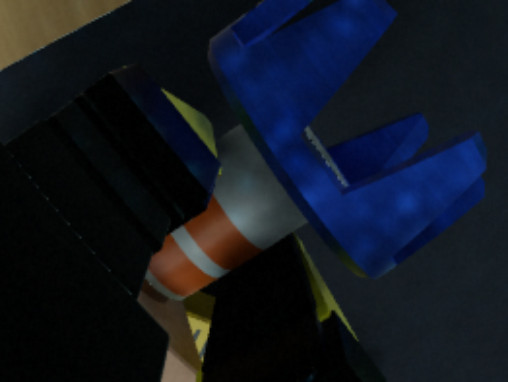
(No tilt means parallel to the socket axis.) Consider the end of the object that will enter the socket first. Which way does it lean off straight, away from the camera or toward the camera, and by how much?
Away from the camera, 10°

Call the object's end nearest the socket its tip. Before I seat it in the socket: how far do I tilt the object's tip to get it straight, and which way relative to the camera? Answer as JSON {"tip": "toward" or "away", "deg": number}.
{"tip": "toward", "deg": 10}

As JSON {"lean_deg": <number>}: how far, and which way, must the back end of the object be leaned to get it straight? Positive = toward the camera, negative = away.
{"lean_deg": -10}

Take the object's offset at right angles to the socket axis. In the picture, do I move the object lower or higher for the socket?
Move it higher in the picture.

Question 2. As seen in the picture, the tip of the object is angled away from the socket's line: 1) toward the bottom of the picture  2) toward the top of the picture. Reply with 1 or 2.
2

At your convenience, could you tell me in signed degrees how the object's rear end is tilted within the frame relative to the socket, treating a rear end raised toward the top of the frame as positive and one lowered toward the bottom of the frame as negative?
-3°

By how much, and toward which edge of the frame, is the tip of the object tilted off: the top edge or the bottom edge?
3° toward the top edge
